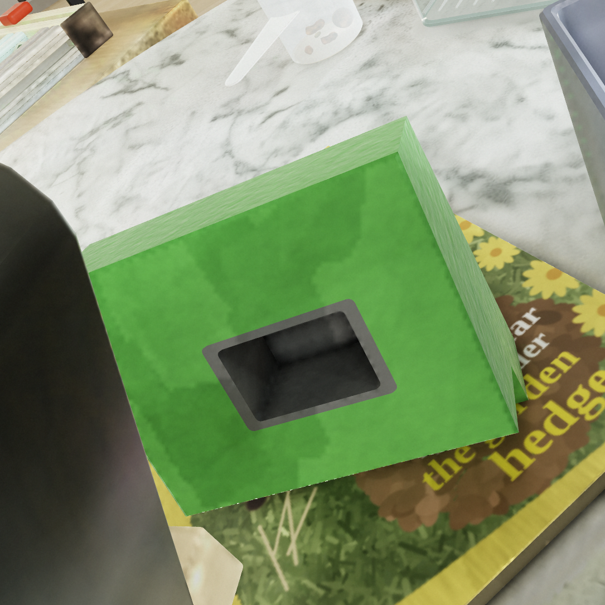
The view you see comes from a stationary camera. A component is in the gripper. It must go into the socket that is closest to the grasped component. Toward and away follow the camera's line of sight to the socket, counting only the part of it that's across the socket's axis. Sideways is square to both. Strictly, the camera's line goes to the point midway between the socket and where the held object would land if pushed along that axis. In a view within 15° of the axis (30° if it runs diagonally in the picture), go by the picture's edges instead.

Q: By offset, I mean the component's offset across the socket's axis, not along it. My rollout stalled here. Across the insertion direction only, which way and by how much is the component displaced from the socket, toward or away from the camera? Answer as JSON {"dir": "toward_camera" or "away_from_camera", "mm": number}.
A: {"dir": "away_from_camera", "mm": 20.2}
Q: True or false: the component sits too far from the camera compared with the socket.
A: True
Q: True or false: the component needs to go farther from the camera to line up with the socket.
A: False
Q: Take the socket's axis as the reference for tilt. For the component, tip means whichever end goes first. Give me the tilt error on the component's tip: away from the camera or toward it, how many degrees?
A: Toward the camera, 21°
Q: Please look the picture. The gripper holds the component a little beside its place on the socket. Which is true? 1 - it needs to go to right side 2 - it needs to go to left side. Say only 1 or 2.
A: 1
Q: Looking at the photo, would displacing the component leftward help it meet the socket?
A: No
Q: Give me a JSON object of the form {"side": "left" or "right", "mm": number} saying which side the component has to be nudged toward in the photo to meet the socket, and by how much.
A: {"side": "right", "mm": 11.0}
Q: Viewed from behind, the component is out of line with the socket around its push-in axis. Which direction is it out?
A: Clockwise
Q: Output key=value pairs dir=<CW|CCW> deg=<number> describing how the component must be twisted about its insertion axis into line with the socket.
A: dir=CCW deg=6
